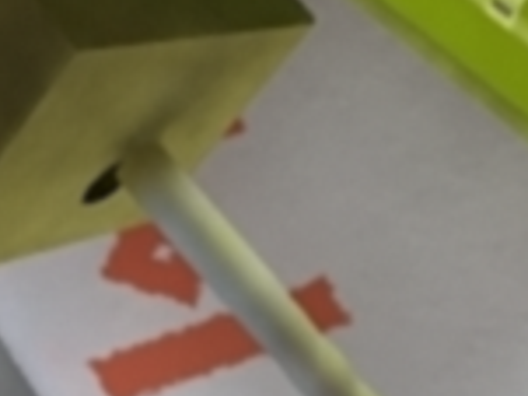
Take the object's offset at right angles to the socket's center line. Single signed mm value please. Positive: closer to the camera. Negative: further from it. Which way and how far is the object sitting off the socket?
5

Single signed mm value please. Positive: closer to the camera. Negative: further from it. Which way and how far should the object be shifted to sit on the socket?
-5

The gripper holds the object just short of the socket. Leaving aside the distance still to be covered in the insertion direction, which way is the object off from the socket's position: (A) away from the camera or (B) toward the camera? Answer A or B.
B

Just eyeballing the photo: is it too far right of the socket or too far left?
It's too far right.
